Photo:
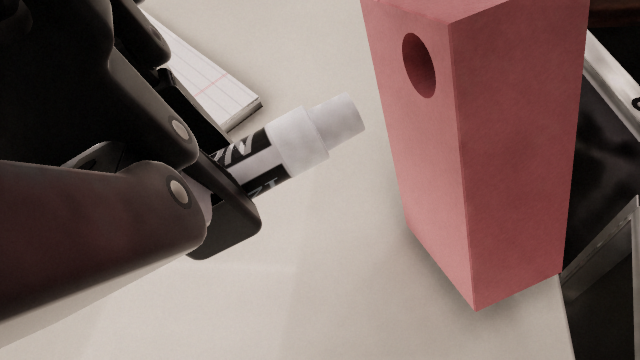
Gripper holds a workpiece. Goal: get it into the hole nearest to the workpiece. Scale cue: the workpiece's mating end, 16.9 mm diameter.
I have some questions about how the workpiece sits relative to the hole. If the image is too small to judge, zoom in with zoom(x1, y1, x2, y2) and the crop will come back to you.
zoom(200, 0, 480, 280)
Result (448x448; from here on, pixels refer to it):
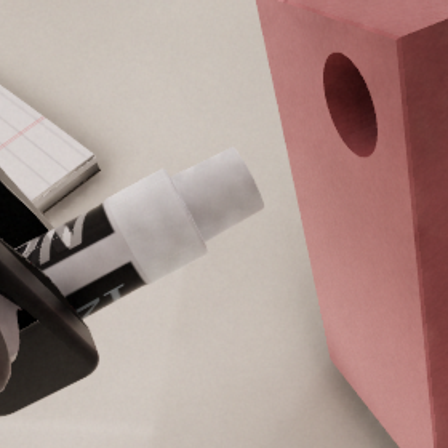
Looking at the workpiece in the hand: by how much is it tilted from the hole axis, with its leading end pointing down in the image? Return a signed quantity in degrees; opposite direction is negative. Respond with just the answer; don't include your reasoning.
-6.2
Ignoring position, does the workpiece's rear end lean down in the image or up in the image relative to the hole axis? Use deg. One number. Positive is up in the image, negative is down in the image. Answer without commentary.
-6.2
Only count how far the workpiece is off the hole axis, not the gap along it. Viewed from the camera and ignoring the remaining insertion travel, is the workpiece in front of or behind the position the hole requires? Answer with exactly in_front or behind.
behind
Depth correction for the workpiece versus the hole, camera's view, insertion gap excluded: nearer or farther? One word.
nearer
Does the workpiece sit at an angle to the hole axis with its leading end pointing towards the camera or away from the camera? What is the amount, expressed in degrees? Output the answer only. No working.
Towards, 6.4°
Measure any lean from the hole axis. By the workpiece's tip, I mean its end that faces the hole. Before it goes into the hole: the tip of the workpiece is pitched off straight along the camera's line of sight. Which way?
Toward the lens
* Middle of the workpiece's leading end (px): (248, 177)
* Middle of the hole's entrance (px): (348, 106)
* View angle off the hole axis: 66.9°
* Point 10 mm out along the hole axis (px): (294, 127)
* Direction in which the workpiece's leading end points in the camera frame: [0.88, -0.47, -0.04]
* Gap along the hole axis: 1.90 cm
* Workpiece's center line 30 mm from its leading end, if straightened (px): (88, 242)
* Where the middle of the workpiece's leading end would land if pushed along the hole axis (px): (346, 138)
